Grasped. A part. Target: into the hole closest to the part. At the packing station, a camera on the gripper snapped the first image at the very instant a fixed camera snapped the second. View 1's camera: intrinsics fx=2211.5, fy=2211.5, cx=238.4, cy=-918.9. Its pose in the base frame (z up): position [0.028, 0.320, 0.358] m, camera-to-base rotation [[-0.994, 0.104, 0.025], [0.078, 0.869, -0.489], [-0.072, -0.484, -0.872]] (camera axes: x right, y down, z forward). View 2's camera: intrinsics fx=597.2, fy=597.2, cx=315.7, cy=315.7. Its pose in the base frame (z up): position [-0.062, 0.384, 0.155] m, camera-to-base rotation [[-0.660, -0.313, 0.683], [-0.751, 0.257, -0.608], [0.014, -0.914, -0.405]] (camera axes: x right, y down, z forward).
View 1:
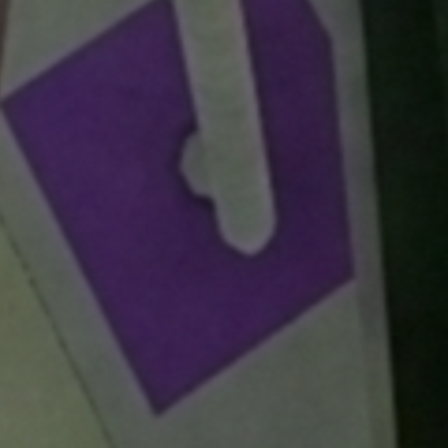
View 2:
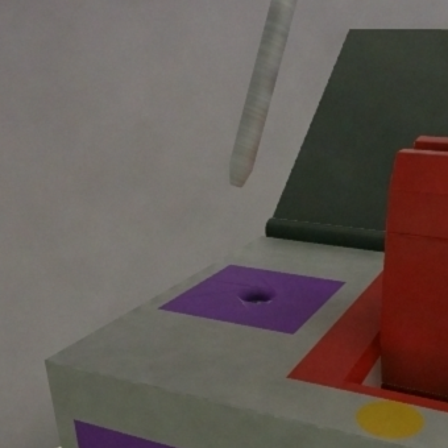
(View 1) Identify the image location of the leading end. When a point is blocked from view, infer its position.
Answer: (250, 238)
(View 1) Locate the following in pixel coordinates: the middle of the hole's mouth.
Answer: (212, 160)
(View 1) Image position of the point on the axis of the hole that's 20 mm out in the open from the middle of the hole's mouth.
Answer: (195, 147)
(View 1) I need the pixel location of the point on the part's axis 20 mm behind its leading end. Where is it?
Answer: (233, 143)
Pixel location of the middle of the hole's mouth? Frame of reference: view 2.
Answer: (257, 294)
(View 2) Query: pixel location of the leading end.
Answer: (235, 186)
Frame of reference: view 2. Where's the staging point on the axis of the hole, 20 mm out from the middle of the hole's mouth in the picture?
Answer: (255, 213)
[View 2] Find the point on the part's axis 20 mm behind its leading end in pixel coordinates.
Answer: (261, 89)
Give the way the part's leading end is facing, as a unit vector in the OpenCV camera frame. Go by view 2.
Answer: [-0.28, 0.94, 0.18]
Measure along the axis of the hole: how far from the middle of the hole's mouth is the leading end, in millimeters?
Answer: 28.1 mm
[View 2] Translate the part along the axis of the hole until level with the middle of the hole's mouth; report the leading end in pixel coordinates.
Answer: (240, 310)
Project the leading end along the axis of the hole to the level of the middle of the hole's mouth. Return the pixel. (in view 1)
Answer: (269, 246)
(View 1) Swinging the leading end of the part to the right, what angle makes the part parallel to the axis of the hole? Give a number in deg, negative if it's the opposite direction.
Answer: -1
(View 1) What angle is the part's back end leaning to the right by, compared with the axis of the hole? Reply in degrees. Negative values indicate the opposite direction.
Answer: -1
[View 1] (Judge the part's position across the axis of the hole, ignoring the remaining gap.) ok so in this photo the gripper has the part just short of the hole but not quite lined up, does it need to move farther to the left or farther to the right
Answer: farther to the left
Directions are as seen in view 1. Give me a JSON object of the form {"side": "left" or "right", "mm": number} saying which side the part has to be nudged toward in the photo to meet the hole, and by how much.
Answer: {"side": "left", "mm": 5.9}
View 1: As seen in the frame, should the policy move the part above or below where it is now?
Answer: Above
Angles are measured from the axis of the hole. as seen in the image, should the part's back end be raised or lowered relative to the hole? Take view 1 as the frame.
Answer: it should be lowered.
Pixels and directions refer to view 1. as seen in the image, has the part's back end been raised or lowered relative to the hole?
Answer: it's been raised.
